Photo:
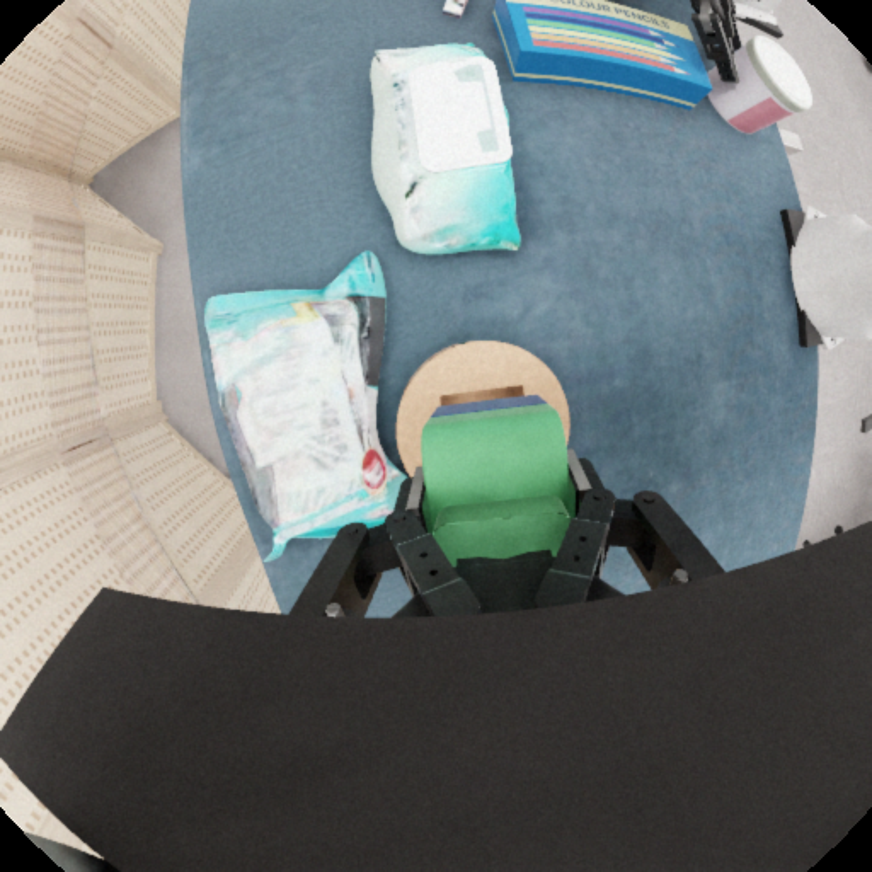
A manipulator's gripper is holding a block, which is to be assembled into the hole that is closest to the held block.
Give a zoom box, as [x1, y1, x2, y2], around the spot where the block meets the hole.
[360, 360, 610, 610]
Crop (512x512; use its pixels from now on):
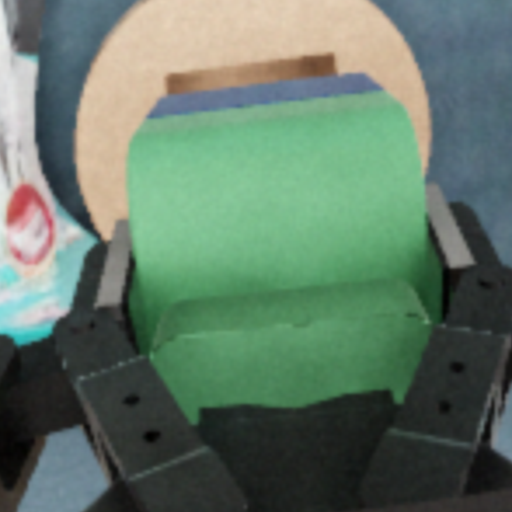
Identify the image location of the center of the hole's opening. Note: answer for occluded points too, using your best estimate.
[259, 147]
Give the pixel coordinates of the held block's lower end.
[274, 184]
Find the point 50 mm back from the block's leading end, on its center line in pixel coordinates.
[280, 238]
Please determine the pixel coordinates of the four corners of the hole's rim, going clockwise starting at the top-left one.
[163, 74], [334, 52], [347, 215], [185, 239]
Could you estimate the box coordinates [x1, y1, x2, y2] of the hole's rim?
[163, 52, 347, 239]
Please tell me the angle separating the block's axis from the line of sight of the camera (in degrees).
15 degrees
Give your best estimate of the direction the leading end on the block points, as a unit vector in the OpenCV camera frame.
[0.11, -0.22, 0.97]
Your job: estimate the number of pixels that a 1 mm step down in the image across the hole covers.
2.6
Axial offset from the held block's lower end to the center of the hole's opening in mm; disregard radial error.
Hard to tell from this far: roughly 49 to 81 mm. A closer look would help.
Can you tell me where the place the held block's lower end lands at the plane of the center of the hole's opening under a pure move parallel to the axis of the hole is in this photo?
[240, 136]
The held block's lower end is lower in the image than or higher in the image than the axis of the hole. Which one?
Higher
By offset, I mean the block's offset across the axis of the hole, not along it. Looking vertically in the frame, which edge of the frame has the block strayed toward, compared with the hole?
The top edge
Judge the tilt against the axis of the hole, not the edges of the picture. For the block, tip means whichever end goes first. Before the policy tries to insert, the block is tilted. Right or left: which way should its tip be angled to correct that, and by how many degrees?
Left, 9 degrees
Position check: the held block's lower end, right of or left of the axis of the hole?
Left
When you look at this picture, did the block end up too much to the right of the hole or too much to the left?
left
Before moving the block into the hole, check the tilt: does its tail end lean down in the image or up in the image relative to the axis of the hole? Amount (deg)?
Up, 1 degree
